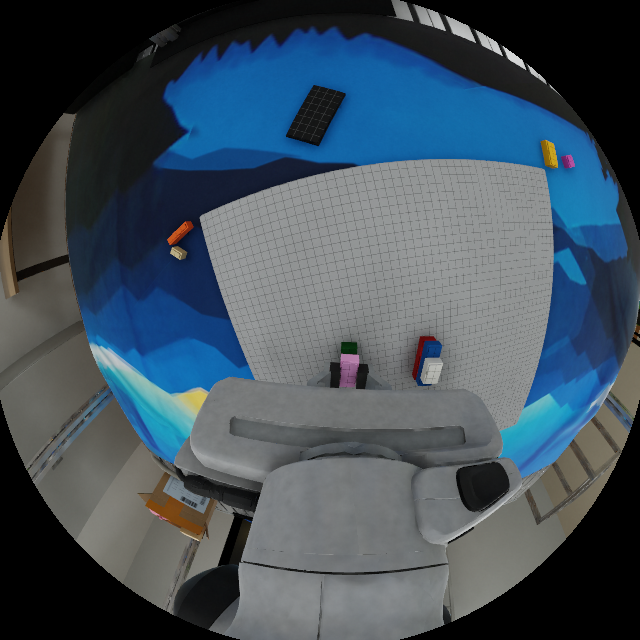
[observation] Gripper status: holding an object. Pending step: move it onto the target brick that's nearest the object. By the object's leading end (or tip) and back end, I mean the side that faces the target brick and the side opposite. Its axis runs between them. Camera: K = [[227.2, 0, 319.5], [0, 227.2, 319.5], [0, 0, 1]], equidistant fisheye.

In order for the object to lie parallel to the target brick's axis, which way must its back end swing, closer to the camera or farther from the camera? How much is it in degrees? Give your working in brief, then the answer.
If it were straight, the object would be seen about 35° from end-on
It's seen about 43° from end-on
Its back end leans 43 - 35 = 8° farther from the camera, so its leading end points closer to the camera
Answer: 8° closer

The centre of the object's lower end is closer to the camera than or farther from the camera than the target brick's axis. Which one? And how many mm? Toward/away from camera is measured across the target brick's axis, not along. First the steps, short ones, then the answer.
Leading end at (348, 367), target brick at (348, 361)
Gap along the axis ≈ 12.9 mm
Pushed straight on, it lands at (348, 359)
Its miss has a component of 1.9 px closer to the camera
Scale that way ≈ 0.86 px/mm
Offset = 1.9 / 0.86 = 2.2 mm
Answer: 2.2 mm closer

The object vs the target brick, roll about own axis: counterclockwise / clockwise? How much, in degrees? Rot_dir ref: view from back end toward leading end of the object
3° clockwise

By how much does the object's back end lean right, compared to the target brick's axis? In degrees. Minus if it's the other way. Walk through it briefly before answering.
Leading end at (348, 367)
10 mm back along its center line: (348, 375)
If it were straight, that would be at (348, 373)
The difference has a component of 0.1 px left
At about 1.12 px/mm, that's 0.1 / 1.12 = 0.1 mm
Its back end leans asin(0.1 / 10) = 1° that way, so its leading end points right
Answer: -1

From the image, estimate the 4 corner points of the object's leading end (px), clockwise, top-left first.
(341, 353), (358, 354), (354, 379), (338, 378)

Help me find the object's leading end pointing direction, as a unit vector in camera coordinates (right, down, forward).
[0.10, -0.51, 0.85]

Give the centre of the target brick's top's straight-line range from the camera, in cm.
22.4 cm

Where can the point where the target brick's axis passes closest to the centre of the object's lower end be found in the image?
(348, 369)

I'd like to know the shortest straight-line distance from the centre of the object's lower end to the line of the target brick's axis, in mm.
2.3
